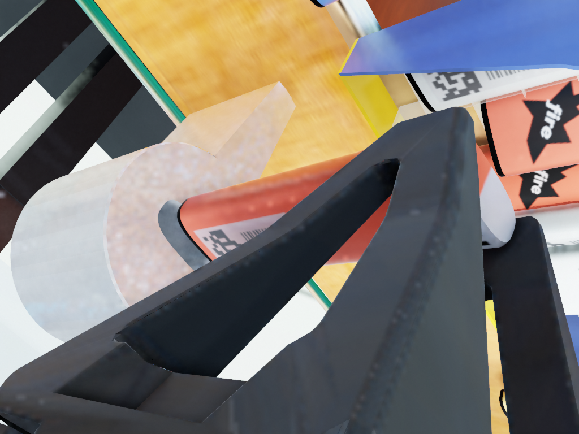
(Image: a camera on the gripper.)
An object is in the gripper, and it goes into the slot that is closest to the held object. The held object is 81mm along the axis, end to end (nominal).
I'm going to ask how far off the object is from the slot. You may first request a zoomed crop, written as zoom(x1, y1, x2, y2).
zoom(120, 140, 320, 340)
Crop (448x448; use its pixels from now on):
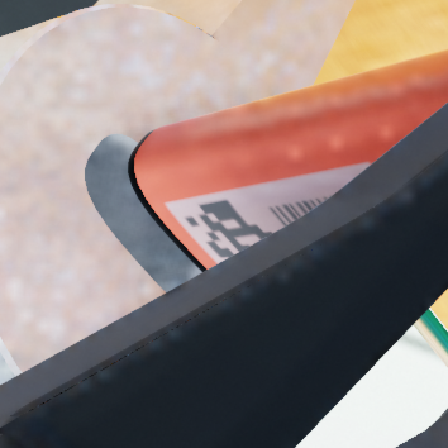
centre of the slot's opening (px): (160, 225)
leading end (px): (204, 216)
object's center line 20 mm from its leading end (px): (313, 197)
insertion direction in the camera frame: [-0.76, 0.15, 0.63]
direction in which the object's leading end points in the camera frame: [-0.67, 0.13, 0.73]
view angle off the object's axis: 36 degrees
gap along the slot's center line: 7 mm
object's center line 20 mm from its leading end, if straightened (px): (330, 193)
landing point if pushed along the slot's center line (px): (164, 224)
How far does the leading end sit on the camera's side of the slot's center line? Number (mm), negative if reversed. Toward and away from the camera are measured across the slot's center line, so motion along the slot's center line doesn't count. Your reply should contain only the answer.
-1
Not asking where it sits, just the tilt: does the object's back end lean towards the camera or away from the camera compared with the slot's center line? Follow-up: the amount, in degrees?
towards, 8 degrees
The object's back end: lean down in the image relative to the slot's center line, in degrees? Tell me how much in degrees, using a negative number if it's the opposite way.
0
